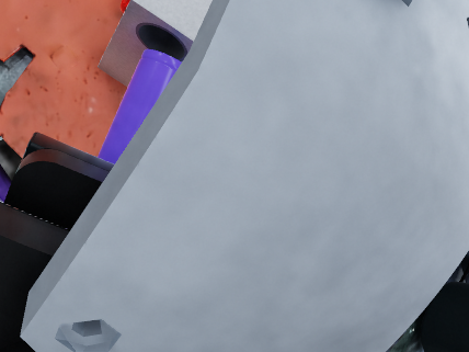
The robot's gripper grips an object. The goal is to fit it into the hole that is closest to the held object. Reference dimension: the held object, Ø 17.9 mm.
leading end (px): [165, 57]
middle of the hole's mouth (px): [161, 42]
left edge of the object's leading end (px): [144, 48]
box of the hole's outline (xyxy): [138, 25, 184, 59]
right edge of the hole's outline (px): [183, 56]
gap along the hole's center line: 3 mm
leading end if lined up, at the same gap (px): [157, 48]
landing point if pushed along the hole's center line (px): [168, 52]
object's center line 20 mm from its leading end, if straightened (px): [140, 99]
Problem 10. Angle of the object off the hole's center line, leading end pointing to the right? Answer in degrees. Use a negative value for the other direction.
-8.2
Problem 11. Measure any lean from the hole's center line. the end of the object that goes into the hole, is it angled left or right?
left
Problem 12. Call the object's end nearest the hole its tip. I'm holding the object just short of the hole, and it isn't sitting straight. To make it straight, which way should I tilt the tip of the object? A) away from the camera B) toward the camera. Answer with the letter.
A
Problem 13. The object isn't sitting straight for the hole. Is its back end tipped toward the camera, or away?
Away
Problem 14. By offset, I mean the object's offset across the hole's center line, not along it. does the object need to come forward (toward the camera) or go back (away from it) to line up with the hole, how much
forward, 4 mm
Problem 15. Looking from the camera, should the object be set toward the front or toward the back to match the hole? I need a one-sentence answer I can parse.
It should be set toward the front.
